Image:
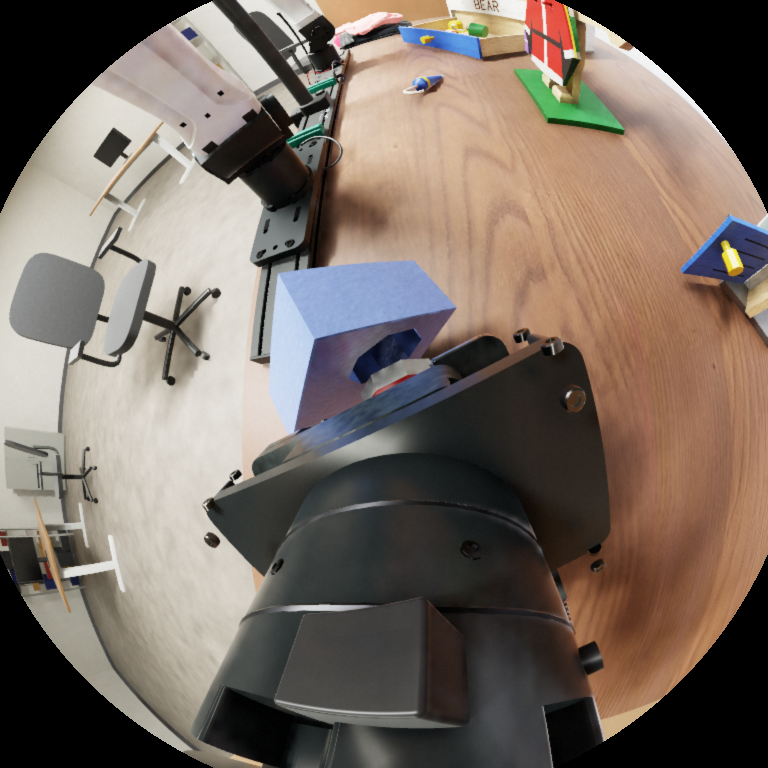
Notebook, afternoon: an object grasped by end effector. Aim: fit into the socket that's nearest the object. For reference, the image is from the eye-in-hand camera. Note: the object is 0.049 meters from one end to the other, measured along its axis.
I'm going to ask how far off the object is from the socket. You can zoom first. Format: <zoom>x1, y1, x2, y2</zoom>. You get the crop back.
<zoom>320, 310, 450, 440</zoom>
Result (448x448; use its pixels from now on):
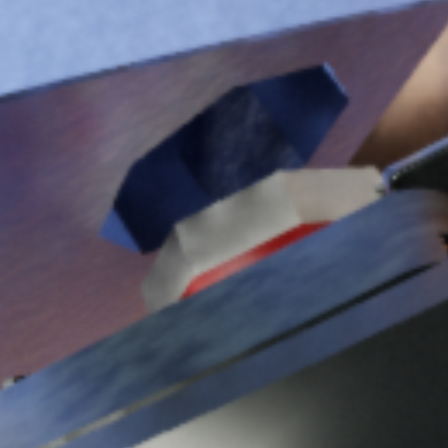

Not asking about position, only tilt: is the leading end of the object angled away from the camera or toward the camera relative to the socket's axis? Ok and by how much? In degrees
away, 10 deg

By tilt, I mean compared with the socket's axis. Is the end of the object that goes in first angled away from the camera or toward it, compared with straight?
away

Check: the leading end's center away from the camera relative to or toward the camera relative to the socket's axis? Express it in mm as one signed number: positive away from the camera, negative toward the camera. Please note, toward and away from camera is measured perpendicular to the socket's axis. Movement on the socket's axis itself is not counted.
9.6

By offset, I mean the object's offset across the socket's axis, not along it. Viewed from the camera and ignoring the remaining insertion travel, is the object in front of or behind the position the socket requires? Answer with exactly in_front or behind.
behind

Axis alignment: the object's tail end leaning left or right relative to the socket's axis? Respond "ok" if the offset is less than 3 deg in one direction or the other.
left

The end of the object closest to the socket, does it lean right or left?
It leans right.
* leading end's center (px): x=273, y=246
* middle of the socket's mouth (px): x=228, y=165
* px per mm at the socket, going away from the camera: 2.5
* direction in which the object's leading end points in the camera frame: [-0.31, -0.83, 0.46]
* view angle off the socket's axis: 68 deg
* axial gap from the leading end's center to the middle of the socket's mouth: 11.5 mm
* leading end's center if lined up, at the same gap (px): x=270, y=225
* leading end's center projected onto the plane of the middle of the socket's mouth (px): x=234, y=188
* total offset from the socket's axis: 9.7 mm
